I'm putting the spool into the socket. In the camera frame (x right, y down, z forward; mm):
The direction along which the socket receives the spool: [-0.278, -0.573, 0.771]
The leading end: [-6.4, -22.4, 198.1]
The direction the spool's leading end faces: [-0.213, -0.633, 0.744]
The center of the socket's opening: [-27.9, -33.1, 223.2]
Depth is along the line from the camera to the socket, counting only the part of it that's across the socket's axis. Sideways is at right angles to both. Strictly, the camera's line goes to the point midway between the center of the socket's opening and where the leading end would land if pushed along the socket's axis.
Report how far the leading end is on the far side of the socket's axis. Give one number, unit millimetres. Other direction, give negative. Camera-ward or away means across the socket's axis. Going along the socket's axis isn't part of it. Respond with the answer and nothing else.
-2
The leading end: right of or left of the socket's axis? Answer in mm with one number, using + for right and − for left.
+15
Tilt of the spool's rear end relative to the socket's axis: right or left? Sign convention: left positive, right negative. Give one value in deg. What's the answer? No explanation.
+5
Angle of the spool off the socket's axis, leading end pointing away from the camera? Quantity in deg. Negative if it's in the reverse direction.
-2
